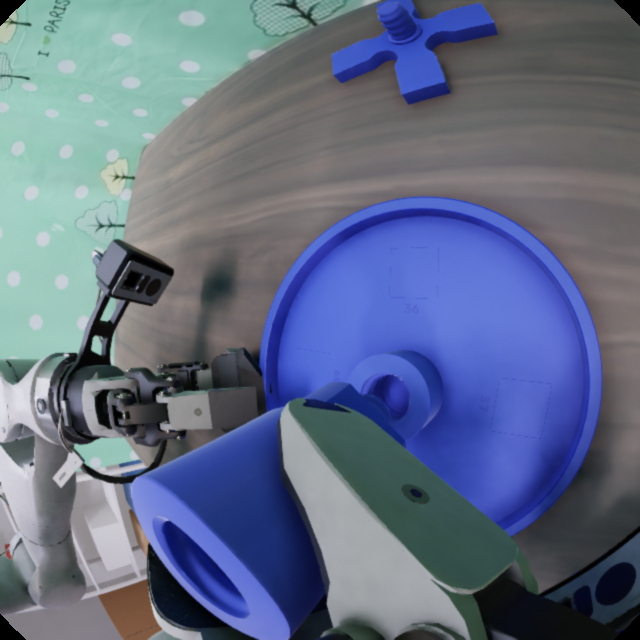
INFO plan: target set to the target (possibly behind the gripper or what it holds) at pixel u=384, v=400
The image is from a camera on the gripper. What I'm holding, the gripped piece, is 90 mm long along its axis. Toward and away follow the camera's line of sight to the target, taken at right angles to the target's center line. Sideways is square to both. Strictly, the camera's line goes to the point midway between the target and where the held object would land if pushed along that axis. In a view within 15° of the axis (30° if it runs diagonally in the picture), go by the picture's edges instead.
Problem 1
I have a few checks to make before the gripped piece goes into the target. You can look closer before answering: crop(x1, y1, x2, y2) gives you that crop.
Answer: crop(120, 250, 450, 580)
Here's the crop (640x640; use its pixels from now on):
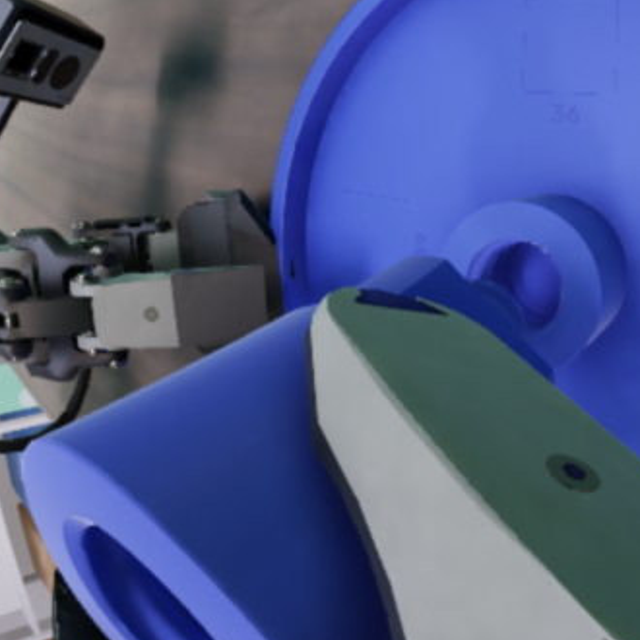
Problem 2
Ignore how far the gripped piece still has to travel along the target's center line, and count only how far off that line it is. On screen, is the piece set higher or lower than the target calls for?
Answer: lower
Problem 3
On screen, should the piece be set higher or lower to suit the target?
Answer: higher
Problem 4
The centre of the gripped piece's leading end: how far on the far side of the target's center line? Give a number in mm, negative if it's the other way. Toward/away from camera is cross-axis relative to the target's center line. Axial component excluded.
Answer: -0.6
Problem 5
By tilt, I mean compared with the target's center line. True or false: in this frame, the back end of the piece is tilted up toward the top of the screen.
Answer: False
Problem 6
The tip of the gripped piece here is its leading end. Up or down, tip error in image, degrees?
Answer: Up 9.8°
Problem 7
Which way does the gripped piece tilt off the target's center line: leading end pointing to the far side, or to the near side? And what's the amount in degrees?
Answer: 2.5 deg to the far side
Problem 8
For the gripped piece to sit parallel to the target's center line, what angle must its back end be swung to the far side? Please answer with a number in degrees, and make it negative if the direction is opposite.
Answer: 2.5
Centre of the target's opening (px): [512, 291]
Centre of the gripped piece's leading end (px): [484, 315]
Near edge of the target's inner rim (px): [556, 267]
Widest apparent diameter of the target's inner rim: 106 px
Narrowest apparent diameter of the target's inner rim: 95 px
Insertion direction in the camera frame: [0.60, 0.02, 0.80]
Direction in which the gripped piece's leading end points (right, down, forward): [0.49, -0.10, 0.87]
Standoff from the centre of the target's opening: 17.7 mm
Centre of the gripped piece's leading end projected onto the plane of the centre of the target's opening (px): [518, 297]
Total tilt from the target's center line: 10.1 deg
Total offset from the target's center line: 2.1 mm
